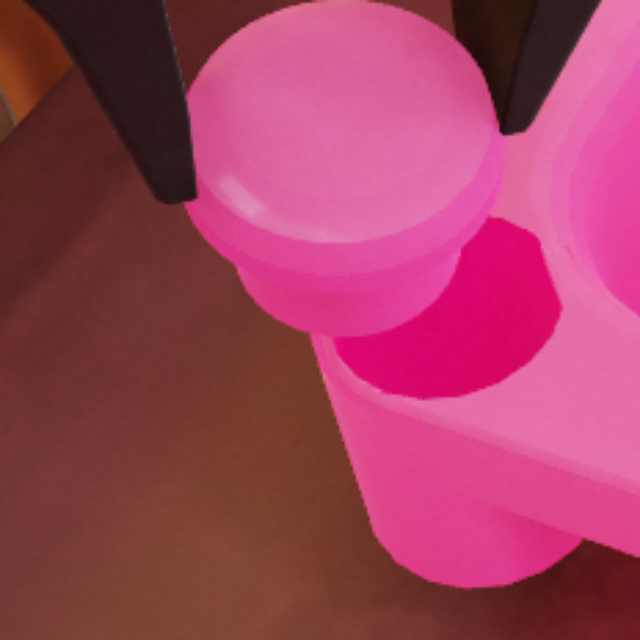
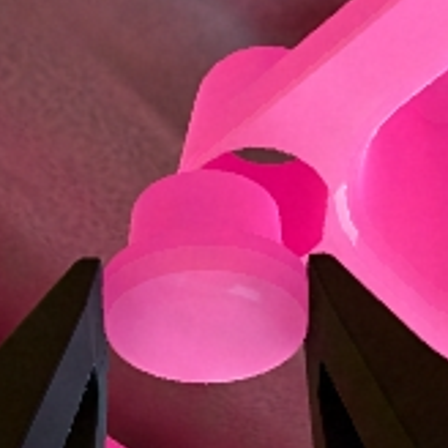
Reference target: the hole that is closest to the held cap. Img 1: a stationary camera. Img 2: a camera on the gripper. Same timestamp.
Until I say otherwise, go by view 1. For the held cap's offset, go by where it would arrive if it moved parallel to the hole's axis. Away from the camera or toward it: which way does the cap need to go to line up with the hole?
toward
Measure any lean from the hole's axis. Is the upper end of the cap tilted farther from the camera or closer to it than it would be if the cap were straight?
closer
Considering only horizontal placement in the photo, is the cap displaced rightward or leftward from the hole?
It's displaced leftward.
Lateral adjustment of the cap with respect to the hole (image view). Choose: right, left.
Right
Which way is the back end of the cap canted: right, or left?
It's canted right.
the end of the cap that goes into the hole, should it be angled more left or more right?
right
